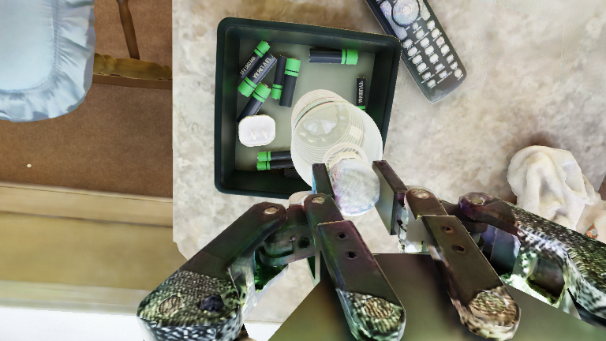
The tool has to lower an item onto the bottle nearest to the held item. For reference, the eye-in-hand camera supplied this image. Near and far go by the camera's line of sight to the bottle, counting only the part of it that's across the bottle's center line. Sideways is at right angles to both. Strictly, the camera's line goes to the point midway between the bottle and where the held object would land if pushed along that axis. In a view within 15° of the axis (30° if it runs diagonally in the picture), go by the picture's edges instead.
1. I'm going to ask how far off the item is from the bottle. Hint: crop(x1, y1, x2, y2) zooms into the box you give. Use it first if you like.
crop(290, 130, 390, 230)
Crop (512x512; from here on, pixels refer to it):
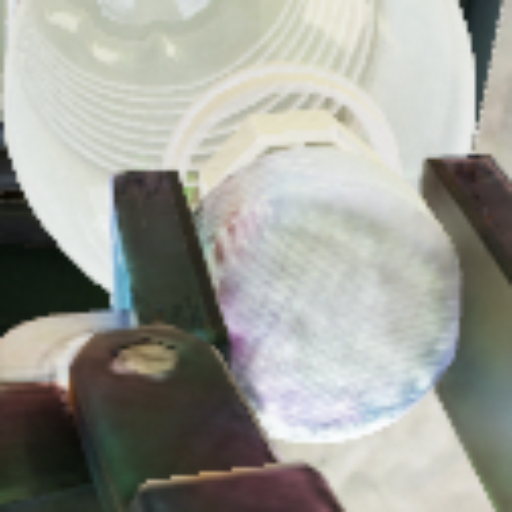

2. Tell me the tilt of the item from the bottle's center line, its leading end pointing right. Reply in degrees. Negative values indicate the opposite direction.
0

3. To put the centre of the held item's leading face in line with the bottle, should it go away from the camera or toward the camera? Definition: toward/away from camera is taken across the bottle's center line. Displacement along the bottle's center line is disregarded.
Away

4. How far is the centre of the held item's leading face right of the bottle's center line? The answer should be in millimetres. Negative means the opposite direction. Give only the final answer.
-2.3

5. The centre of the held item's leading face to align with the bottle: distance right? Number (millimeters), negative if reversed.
2.3
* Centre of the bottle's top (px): (301, 219)
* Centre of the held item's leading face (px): (305, 277)
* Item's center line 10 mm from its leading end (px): (326, 317)
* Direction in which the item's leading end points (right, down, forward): [-0.06, -0.33, 0.94]
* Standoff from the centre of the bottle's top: 20.0 mm
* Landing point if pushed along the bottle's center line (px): (273, 211)
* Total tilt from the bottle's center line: 1 deg
